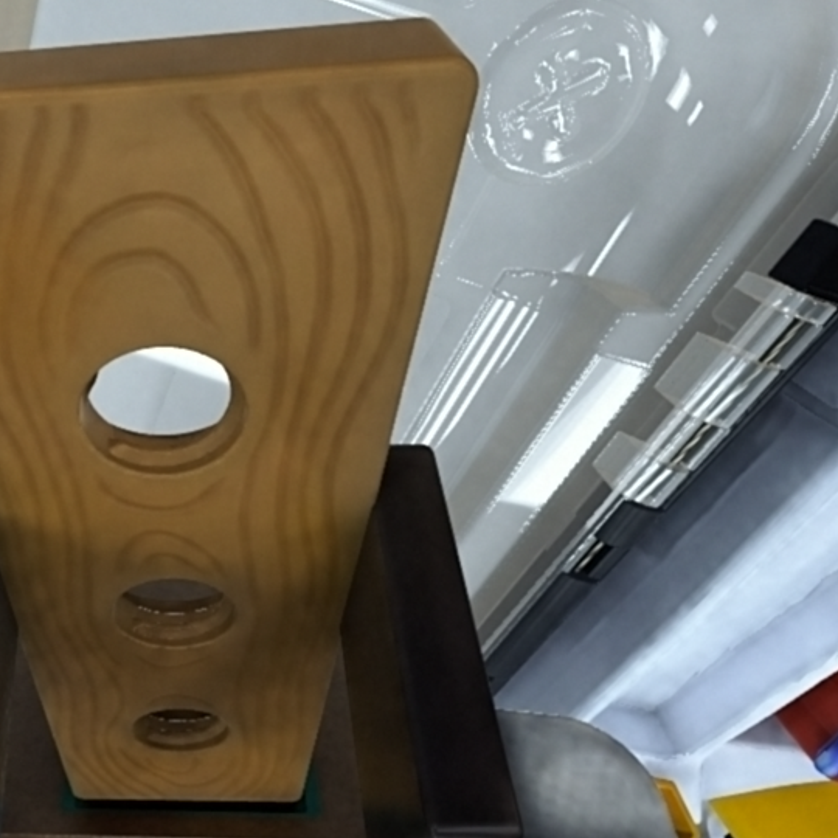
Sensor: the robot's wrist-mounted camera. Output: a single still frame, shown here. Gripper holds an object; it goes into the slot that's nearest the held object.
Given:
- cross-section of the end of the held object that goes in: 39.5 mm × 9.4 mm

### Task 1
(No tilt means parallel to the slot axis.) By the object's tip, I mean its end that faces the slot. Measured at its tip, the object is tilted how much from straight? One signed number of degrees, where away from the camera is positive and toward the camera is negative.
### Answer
+10.9°
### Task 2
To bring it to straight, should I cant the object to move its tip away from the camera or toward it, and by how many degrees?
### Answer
Tip toward the camera, 10.9°
